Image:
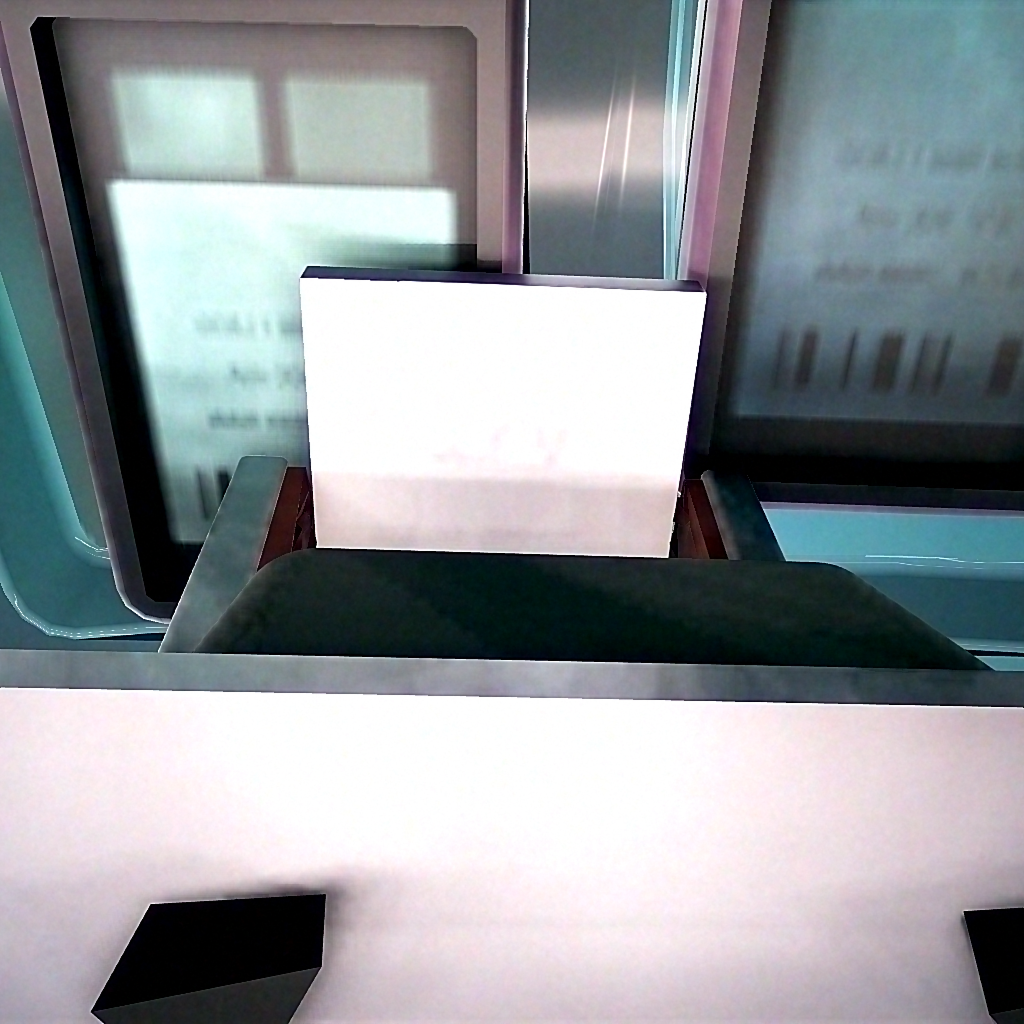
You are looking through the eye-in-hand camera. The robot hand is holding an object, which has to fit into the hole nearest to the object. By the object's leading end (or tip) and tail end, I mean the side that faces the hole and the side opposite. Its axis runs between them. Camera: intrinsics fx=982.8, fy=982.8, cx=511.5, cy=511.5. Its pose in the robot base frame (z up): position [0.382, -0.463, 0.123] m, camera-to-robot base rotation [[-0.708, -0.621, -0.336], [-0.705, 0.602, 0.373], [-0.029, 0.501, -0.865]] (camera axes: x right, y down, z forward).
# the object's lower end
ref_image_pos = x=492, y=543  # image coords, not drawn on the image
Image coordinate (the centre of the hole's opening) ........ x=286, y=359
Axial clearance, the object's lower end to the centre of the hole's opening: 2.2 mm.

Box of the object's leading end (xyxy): [306, 264, 699, 752]
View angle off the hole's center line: 26 deg
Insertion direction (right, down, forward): [0.03, -0.50, 0.86]
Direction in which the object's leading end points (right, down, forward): [-0.02, -0.49, 0.87]
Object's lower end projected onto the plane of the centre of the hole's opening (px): x=493, y=534

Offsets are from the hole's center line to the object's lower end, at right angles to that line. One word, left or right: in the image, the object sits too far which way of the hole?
right

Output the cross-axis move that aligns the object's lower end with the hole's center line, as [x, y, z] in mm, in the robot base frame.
[32.6, 0.3, 0.0]

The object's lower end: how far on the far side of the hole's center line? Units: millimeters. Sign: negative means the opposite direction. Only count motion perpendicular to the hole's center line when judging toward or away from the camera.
14.5

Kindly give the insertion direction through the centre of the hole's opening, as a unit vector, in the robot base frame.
[0.00, 0.00, -1.00]

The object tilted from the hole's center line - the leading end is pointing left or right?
Left

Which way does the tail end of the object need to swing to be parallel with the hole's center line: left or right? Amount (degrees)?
Left, 3 deg

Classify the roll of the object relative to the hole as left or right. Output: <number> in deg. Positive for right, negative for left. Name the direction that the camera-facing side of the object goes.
1

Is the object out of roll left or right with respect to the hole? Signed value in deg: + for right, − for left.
1

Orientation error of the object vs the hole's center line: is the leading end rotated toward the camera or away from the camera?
Away

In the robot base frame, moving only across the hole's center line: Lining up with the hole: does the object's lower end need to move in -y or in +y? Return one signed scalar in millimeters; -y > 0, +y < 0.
-0.3

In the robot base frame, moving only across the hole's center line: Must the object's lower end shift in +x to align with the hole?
Yes

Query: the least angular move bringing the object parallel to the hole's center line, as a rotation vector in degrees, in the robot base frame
[-3, 2, 0]
